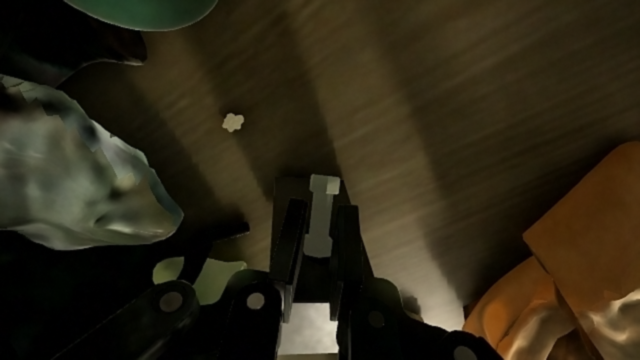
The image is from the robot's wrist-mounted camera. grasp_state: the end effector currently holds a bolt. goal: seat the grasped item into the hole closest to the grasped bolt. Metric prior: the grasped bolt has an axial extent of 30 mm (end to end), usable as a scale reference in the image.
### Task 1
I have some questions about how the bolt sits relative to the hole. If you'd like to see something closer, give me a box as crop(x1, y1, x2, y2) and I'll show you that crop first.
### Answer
crop(250, 160, 430, 340)
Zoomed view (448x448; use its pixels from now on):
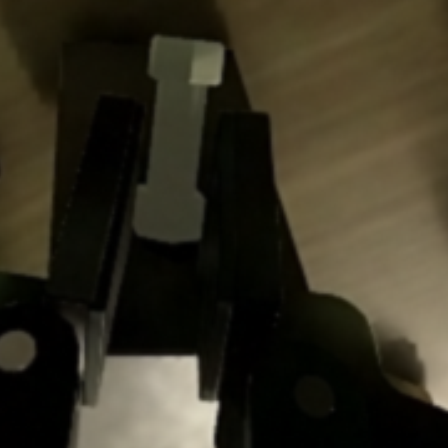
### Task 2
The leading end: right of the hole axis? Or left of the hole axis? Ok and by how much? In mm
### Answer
1 mm left
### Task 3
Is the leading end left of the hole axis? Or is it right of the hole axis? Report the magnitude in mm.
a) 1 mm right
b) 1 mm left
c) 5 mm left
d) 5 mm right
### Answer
b
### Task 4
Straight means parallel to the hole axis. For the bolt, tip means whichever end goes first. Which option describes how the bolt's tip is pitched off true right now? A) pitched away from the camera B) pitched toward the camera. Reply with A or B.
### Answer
B
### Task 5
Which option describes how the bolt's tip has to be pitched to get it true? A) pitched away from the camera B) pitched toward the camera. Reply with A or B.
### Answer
A
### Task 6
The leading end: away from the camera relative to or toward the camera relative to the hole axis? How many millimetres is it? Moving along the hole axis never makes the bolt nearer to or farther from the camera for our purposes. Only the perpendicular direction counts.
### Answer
4 mm toward
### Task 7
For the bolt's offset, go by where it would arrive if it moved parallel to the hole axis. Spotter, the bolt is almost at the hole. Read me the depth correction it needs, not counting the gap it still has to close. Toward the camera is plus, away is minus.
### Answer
-4 mm
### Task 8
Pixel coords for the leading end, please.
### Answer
(165, 233)
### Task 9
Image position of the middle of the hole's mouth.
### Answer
(175, 233)
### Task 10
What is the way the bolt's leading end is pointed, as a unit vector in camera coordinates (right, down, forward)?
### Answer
[-0.11, 0.99, 0.01]
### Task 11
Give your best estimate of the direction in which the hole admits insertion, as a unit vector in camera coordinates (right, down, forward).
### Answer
[-0.12, 0.85, 0.51]
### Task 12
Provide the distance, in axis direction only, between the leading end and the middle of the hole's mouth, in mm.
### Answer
3
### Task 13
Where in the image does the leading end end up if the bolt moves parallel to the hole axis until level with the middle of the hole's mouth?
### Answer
(163, 248)
